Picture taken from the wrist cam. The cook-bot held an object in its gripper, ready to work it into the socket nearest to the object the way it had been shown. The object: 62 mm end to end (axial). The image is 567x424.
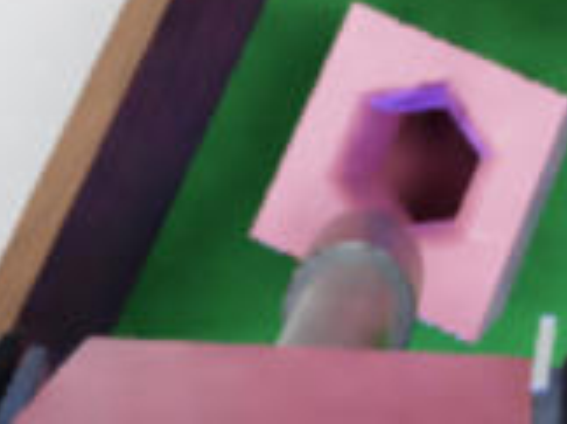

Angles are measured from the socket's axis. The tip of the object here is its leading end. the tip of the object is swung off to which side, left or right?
left

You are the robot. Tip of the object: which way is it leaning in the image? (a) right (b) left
b

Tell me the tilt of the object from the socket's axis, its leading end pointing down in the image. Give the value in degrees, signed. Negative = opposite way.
-9.2

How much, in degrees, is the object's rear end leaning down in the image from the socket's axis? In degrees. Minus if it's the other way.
9.2

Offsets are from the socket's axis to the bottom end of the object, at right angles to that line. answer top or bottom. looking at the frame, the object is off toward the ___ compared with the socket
bottom

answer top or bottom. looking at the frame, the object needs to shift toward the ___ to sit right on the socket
top

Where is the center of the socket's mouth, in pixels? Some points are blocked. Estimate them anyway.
x=411, y=167

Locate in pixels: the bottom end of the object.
x=363, y=272

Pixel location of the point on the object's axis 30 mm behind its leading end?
x=327, y=371

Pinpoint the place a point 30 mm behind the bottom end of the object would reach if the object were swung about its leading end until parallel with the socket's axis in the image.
x=291, y=302

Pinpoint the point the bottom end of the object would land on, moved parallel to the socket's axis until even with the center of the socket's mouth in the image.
x=392, y=259

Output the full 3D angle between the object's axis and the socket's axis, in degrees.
10.7 degrees
